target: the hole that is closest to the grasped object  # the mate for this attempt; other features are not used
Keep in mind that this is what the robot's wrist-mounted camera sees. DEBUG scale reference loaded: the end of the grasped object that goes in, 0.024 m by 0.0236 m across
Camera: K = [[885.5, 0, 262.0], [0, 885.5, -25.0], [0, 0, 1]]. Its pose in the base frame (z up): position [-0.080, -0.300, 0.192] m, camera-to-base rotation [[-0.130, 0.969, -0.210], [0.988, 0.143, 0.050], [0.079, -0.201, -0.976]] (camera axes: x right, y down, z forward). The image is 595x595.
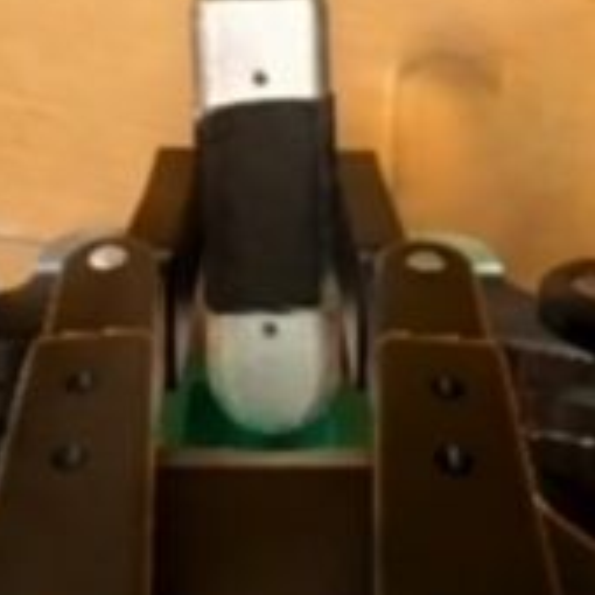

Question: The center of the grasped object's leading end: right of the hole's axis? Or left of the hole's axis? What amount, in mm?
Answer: right, 0.5 mm

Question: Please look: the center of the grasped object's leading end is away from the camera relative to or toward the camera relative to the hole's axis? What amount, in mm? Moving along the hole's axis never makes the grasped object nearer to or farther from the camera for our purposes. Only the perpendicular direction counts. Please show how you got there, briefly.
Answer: Leading end at (275, 399), hole at (260, 452)
Gap along the axis ≈ 3.7 mm
Pushed straight in, it lands at (272, 414)
Its miss has a component of 40.5 px away from the camera
Scale that way ≈ 4.38 px/mm
Offset = 40.5 / 4.38 = 9.2 mm
So: away, 9.2 mm

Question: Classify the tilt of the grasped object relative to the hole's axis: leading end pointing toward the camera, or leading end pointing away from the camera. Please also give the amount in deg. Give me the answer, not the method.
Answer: toward, 10°

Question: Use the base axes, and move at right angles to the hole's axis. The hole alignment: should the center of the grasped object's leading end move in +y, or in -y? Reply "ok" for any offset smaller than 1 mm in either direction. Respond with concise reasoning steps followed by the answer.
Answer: Move right ≈ -0.5 mm, along [0.11, 0.98, 0.15]
Move away from the camera ≈ -9.2 mm, along [-0.53, 0.19, -0.83]
y: -0.5 × 0.98 + -9.2 × 0.19 = -2.2 mm
So: -y

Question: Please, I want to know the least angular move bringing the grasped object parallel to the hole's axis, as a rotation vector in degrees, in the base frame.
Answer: [-6, 13, -10]

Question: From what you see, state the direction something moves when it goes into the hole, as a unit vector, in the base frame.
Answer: [0.84, -0.02, -0.54]

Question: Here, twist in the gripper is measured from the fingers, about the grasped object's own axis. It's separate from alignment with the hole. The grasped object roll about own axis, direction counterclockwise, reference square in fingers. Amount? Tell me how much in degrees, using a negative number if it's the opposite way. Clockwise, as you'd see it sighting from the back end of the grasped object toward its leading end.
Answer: 0

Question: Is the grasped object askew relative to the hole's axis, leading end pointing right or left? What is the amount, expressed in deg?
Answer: right, 14°
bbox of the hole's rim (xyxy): [174, 379, 343, 539]
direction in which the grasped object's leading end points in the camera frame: [0.04, 0.99, 0.14]
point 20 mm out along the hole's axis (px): (280, 368)
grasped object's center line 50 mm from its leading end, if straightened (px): (326, 177)
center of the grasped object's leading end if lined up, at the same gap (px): (264, 438)
